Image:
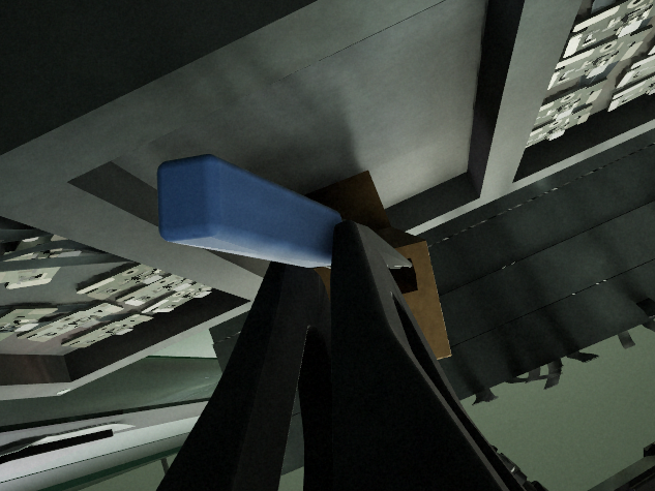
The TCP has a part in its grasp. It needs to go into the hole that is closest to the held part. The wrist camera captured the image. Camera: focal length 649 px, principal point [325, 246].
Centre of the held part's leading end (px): [405, 265]
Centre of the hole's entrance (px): [396, 278]
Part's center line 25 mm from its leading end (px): [381, 258]
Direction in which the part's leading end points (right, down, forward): [0.35, 0.10, 0.93]
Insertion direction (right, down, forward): [-0.10, -0.10, 0.99]
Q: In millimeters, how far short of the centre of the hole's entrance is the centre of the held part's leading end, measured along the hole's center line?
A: Hard to tell when looking along the axis: about 3 to 23 mm. A side view would help.
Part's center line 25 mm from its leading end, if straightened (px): [428, 279]
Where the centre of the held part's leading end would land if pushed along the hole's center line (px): [401, 262]
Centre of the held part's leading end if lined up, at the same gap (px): [400, 281]
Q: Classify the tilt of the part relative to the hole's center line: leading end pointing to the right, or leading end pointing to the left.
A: Right
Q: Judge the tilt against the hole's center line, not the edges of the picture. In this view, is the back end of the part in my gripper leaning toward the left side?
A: Yes
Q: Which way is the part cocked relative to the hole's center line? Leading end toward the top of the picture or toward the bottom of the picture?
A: Down
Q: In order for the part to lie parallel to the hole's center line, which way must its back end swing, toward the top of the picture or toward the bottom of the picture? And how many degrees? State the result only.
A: 11° down
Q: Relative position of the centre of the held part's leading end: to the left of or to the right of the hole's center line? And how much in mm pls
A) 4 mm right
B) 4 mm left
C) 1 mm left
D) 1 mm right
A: D
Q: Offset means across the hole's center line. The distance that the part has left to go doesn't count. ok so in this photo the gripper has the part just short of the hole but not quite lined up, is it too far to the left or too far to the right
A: too far to the right
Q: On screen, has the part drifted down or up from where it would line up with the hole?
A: Up
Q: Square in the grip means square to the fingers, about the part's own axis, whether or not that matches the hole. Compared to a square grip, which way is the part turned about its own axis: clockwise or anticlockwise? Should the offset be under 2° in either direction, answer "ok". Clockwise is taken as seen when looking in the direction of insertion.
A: Clockwise
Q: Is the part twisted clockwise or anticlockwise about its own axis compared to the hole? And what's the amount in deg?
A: 8° clockwise
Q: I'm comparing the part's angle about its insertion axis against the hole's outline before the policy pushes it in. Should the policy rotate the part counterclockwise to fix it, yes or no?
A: Yes.
